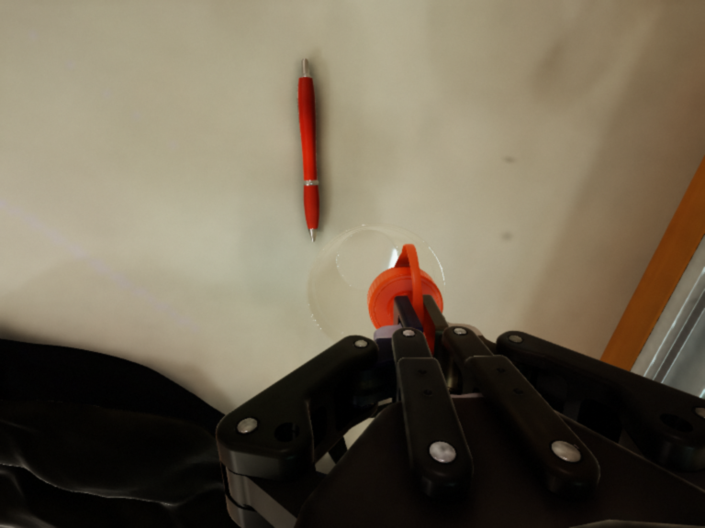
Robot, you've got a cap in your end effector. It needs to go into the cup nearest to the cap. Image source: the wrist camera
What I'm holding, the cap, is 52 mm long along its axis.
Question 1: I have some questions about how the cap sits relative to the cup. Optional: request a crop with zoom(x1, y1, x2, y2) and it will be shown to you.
zoom(240, 60, 570, 390)
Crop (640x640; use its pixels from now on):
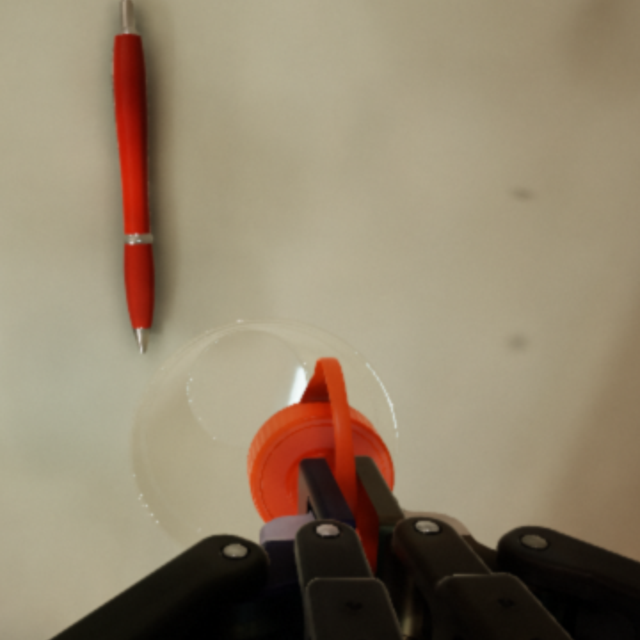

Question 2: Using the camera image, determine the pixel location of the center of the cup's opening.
(264, 452)

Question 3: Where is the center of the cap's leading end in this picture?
(315, 461)

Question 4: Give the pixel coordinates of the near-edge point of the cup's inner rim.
(222, 330)

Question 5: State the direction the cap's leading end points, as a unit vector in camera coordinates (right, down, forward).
[-0.01, -0.29, 0.96]

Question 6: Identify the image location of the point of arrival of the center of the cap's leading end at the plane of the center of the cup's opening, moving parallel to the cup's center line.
(303, 434)

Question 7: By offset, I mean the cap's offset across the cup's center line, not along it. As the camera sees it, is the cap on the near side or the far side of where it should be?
the near side
